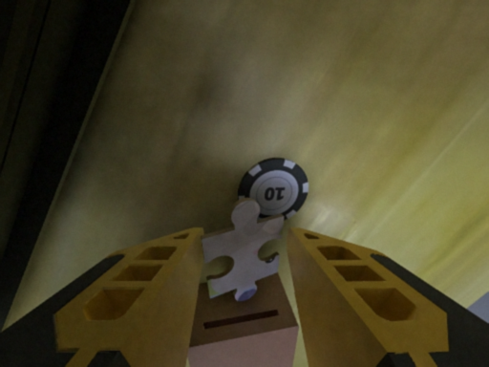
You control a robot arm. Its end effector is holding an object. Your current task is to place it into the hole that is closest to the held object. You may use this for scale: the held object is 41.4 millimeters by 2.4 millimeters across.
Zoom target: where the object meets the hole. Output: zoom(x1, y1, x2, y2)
zoom(150, 157, 360, 367)
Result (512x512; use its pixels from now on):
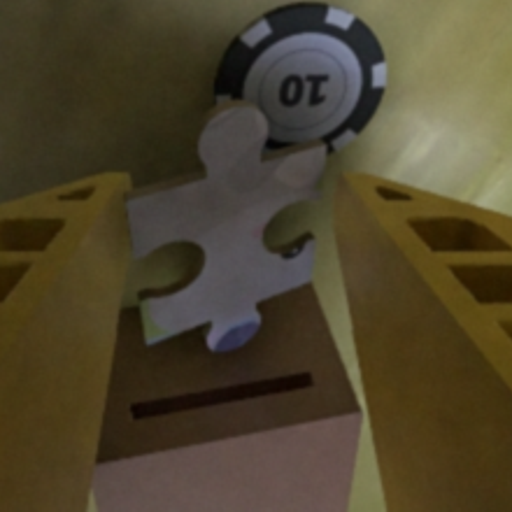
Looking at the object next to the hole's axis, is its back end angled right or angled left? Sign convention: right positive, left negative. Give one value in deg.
1
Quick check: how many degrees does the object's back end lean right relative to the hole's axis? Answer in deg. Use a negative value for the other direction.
1
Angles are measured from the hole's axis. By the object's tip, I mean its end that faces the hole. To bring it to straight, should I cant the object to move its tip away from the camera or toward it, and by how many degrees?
Tip toward the camera, 3°
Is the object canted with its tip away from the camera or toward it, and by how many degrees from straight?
Tip away from the camera, 3°
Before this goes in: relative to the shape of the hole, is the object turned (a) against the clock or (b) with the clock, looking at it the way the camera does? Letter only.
a
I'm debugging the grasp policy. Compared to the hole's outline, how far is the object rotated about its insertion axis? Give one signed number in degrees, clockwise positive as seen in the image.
-13°
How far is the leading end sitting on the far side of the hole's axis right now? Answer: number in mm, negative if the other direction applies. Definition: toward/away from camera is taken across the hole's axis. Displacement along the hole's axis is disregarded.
10.6
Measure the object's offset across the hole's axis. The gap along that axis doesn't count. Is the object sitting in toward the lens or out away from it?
out
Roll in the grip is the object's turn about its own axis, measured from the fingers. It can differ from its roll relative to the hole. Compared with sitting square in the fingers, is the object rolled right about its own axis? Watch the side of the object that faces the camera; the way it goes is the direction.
yes
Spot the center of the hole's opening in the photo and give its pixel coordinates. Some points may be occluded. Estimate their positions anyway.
x=223, y=395
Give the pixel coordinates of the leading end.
x=232, y=343
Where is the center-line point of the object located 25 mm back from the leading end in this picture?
x=232, y=275
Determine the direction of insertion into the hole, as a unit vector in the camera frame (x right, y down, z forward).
[0.02, 0.91, 0.42]
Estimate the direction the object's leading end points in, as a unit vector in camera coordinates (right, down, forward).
[0.00, 0.88, 0.47]
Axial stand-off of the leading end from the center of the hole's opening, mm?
2.4 mm
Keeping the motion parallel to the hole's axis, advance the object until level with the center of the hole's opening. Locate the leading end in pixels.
x=232, y=350
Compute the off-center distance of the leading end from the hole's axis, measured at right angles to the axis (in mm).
10.9
